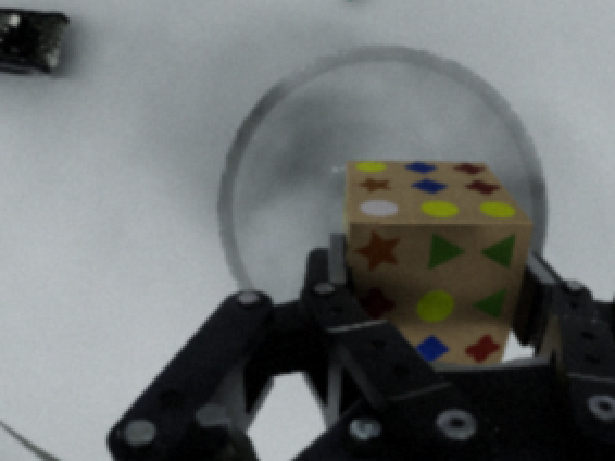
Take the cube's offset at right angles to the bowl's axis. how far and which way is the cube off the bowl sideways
3 mm right

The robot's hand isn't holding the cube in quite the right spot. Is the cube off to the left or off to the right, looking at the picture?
It's off to the right.

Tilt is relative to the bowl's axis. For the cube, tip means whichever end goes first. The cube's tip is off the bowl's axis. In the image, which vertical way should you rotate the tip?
Down

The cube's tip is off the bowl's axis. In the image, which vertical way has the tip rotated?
Up

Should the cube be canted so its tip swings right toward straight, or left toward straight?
Left

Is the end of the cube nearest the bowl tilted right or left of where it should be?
right

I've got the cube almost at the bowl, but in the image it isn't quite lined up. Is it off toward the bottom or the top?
bottom
